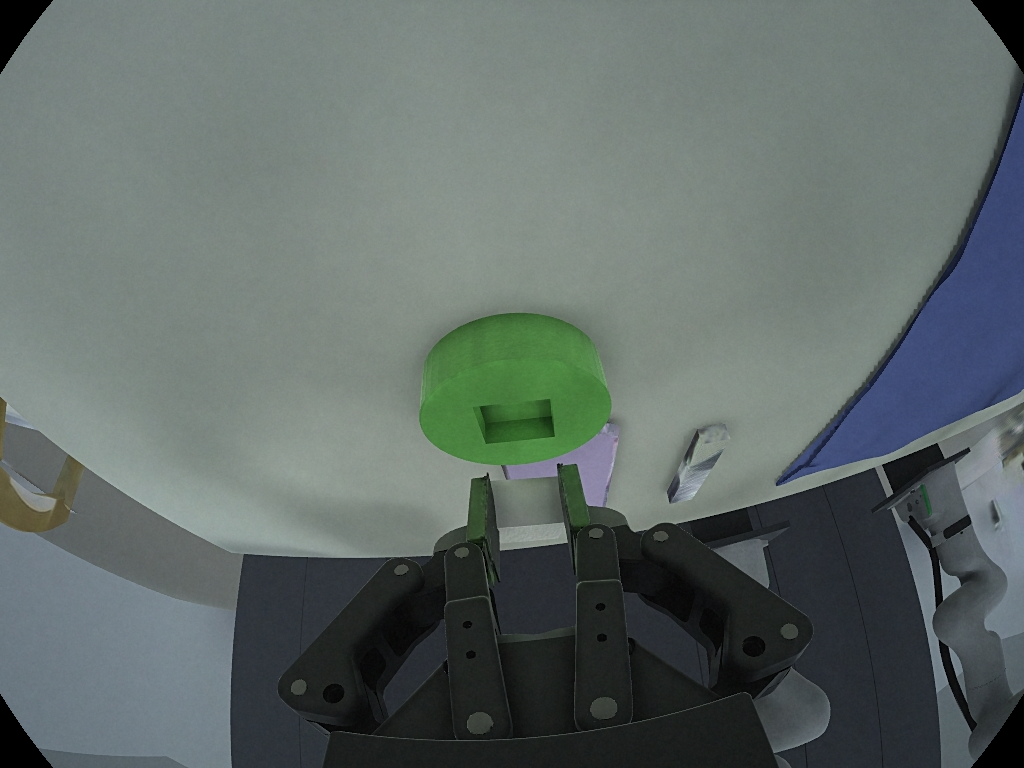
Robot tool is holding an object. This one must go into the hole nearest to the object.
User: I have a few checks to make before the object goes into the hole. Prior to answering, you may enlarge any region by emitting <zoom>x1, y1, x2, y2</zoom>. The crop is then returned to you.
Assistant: <zoom>410, 370, 610, 570</zoom>
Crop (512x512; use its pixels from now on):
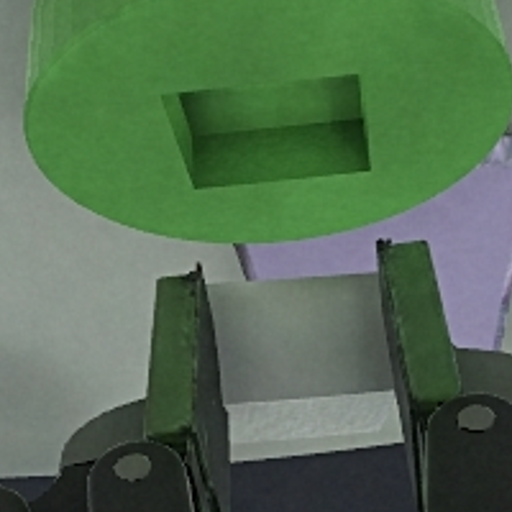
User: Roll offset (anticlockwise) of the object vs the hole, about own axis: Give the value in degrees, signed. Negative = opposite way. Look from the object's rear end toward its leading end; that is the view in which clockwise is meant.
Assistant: -7.9
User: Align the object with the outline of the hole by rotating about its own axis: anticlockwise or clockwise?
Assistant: Anticlockwise
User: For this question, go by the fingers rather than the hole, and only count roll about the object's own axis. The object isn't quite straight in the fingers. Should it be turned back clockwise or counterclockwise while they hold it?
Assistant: It should be turned back counterclockwise, 9.6 degrees.
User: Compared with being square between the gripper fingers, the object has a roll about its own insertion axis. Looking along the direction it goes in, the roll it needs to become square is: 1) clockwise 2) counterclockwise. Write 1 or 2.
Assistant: 2
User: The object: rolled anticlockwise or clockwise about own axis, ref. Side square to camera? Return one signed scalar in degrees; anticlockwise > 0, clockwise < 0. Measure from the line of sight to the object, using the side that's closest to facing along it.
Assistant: -7.2
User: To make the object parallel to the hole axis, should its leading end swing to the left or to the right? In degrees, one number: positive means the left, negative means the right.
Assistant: -1.1
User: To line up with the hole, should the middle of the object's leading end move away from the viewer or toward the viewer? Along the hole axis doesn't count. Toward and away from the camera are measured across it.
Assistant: Toward
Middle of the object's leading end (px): x=288, y=307
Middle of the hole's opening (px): x=272, y=135
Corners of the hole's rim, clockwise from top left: x=161, y=94, x=370, y=72, x=369, y=171, x=187, y=190
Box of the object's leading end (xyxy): [201, 270, 386, 338]
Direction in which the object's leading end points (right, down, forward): [-0.10, -0.82, 0.57]
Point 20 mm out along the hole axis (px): x=281, y=235
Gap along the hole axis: 30 mm
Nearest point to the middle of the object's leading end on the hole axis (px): x=286, y=286
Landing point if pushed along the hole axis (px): x=275, y=161
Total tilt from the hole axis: 2.9°
